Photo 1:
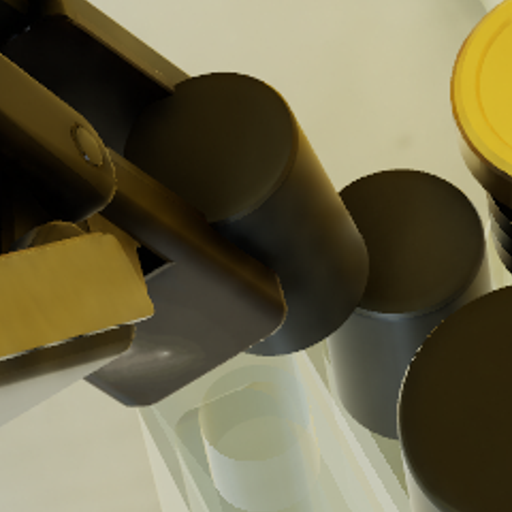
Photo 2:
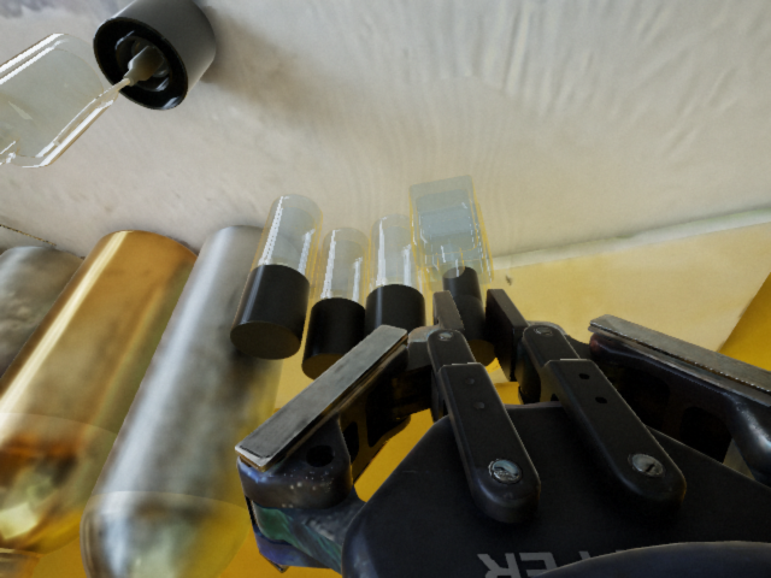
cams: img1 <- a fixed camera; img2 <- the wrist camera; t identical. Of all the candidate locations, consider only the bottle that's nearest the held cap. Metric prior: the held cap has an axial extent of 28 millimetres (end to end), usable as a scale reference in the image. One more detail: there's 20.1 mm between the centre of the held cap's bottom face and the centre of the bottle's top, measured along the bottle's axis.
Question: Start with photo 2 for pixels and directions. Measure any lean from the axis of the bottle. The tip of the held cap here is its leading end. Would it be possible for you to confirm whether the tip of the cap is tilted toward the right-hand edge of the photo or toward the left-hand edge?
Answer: It is tilted toward the left-hand edge.

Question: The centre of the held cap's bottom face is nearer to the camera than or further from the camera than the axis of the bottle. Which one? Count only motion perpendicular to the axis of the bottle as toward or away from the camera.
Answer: further

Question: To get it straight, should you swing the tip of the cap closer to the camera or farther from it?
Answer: closer
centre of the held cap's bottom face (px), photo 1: (283, 278)
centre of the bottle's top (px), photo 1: (254, 412)
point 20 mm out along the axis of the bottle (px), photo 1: (234, 319)
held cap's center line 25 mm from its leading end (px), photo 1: (214, 159)
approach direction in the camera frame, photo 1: [0.10, 0.52, 0.85]
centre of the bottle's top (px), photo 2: (451, 269)
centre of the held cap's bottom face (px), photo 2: (461, 310)
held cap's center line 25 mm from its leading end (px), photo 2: (472, 351)
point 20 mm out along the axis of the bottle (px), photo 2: (455, 302)
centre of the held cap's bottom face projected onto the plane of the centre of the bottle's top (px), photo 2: (457, 278)
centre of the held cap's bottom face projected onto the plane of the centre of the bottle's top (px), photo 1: (302, 373)
